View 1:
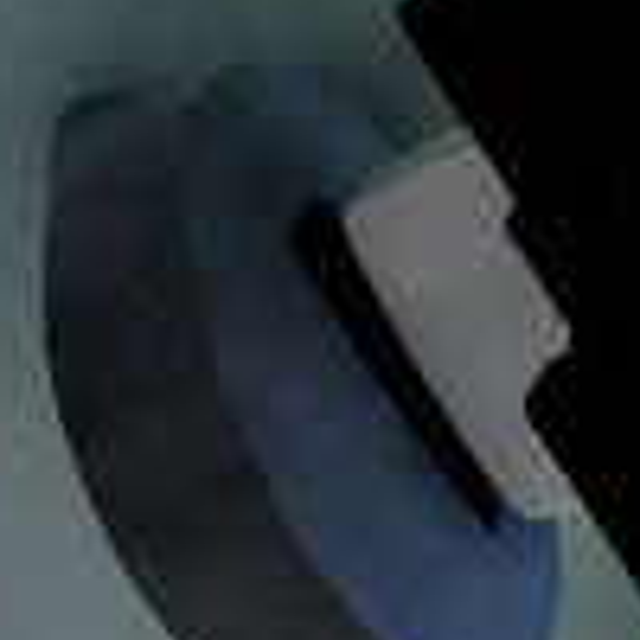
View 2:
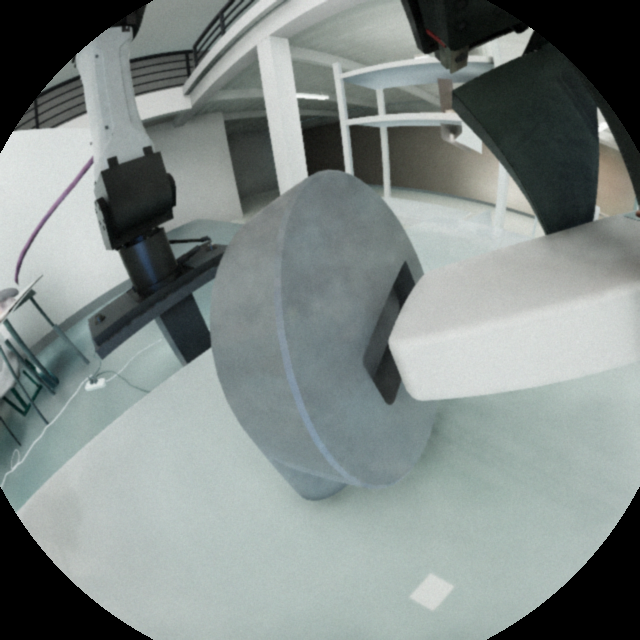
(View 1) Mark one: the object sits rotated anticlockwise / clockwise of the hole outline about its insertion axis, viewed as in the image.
clockwise

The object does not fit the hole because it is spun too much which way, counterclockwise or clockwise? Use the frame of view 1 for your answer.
clockwise

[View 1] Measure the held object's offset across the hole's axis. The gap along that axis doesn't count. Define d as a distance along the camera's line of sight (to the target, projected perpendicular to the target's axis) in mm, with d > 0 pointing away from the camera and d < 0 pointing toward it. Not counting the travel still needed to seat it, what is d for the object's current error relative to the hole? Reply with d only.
2

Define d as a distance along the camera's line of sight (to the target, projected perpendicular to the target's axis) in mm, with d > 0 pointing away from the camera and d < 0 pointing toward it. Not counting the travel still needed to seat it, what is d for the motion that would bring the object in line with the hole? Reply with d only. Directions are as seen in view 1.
-2
